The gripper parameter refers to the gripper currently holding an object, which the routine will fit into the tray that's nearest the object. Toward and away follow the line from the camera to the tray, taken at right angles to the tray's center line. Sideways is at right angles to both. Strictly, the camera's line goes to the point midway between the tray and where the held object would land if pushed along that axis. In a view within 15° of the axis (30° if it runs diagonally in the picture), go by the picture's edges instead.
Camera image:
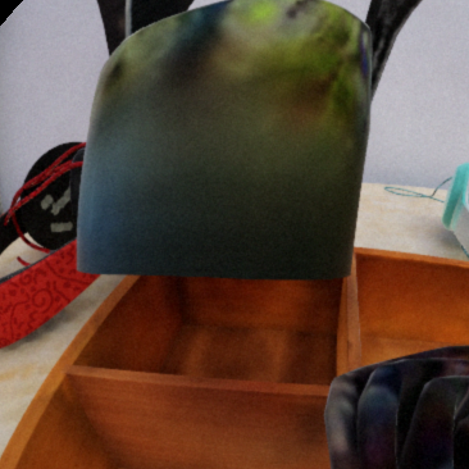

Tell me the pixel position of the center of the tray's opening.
(229, 292)
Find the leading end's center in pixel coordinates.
(220, 261)
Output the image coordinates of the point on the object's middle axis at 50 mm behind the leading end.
(239, 100)
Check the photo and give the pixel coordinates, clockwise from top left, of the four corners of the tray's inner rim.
(170, 242), (347, 251), (350, 387), (70, 366)
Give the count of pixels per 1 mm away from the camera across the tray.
1.5
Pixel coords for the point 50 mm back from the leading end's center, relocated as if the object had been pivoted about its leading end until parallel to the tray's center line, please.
(223, 90)
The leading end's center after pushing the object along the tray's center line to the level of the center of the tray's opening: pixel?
(223, 302)
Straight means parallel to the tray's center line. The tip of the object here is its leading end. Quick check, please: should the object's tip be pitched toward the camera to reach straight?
No
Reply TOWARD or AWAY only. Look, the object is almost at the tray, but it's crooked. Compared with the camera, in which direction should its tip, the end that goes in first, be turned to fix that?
AWAY
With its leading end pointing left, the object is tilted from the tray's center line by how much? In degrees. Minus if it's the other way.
+6
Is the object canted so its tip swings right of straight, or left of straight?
Left
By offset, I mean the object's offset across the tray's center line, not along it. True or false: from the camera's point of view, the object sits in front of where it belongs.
True
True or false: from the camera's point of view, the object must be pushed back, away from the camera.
True
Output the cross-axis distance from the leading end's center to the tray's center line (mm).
5.9 mm
